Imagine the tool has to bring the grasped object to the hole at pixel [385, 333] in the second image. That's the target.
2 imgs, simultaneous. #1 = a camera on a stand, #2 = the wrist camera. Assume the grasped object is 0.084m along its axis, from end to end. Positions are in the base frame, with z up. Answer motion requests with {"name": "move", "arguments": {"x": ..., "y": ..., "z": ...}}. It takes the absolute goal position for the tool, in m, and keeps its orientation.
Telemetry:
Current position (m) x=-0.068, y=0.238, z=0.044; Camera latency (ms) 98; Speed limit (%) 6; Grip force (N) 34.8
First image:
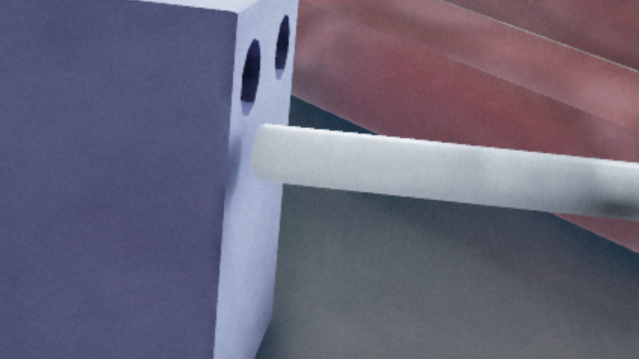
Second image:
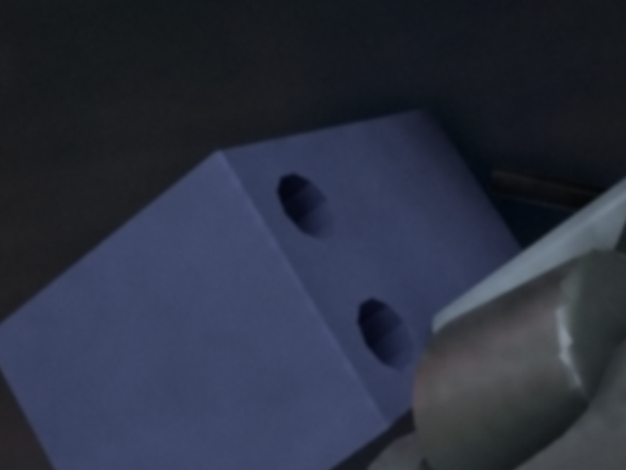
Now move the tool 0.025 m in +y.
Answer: {"name": "move", "arguments": {"x": -0.068, "y": 0.263, "z": 0.044}}
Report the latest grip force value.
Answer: 34.8 N
